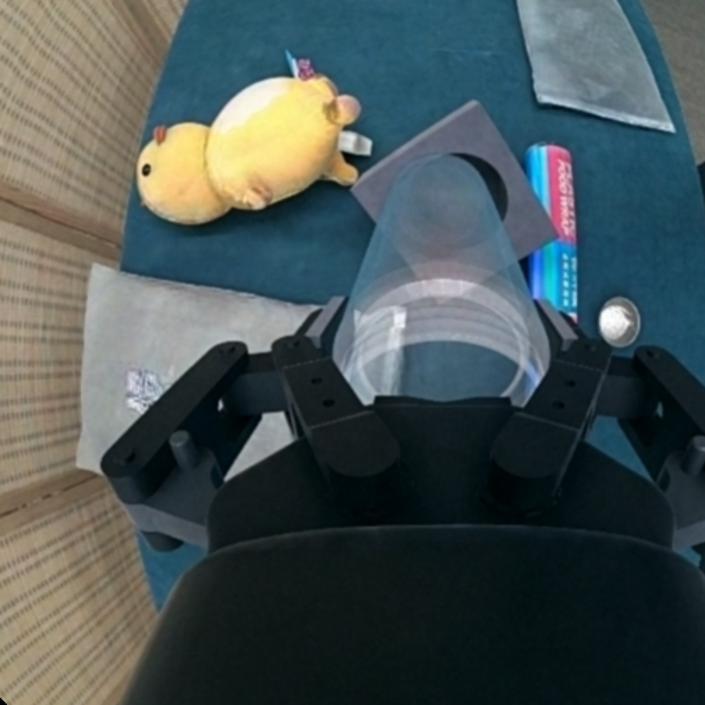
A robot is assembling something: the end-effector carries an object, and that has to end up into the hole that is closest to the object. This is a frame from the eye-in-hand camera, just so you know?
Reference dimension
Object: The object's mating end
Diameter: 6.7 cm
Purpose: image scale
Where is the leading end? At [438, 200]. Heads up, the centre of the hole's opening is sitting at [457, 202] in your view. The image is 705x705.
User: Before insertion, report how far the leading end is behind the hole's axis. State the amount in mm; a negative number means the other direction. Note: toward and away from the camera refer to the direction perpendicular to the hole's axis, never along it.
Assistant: -3.7
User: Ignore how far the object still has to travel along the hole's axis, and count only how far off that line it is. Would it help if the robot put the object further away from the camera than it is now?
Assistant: Yes
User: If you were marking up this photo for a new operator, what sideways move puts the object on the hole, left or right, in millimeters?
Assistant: Right, 12.9 mm
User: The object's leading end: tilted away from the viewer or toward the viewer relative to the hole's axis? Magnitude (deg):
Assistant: Toward, 1°
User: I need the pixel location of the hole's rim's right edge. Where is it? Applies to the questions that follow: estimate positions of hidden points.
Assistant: [508, 200]
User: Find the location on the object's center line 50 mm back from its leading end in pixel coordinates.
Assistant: [439, 226]
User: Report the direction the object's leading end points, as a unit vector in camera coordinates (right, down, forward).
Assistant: [0.03, -0.51, 0.86]
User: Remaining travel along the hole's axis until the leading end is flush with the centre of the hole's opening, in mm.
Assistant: Hard to tell from this far: probably 0 to 11 mm. A closer look would help.
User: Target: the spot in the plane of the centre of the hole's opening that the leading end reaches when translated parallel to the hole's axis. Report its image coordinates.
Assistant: [438, 198]
